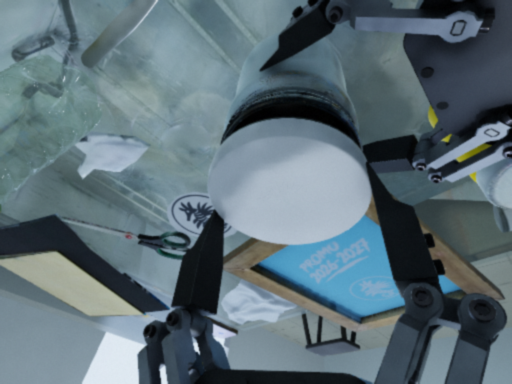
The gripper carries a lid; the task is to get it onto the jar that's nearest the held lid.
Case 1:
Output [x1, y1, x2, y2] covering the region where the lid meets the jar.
[150, 0, 420, 270]
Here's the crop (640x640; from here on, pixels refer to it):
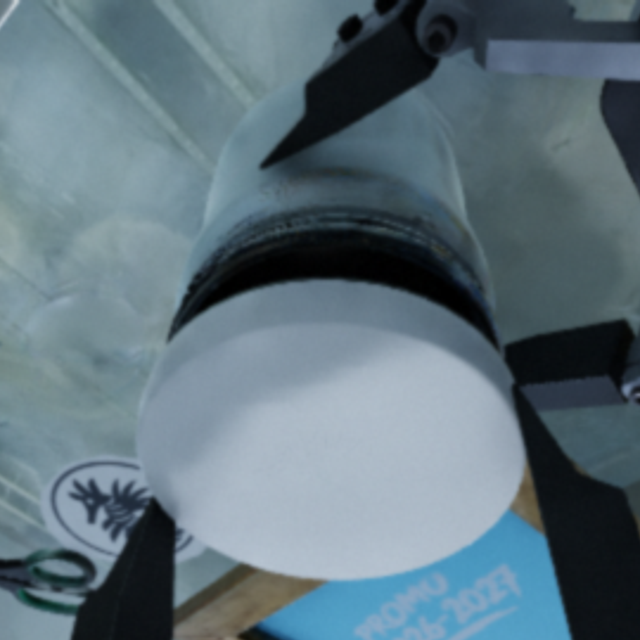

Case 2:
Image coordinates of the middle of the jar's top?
(328, 397)

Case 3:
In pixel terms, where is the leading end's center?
(324, 439)

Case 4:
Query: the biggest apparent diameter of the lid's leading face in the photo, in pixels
375 px

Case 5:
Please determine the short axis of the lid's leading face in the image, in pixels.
268 px

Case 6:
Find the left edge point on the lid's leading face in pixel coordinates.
(148, 432)

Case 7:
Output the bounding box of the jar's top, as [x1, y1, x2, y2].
[167, 239, 504, 508]

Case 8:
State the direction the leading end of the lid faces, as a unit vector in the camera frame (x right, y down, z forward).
[0.12, -0.73, 0.68]

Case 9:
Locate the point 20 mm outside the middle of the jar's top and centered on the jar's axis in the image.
(327, 450)

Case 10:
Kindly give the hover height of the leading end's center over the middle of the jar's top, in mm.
16.1 mm

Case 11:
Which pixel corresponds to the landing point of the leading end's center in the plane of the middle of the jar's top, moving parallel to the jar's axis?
(325, 397)

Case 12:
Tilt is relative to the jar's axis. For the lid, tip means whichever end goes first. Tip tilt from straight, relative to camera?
3° toward the camera.

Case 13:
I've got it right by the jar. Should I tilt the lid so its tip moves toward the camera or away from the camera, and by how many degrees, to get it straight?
Tip away from the camera, 3°
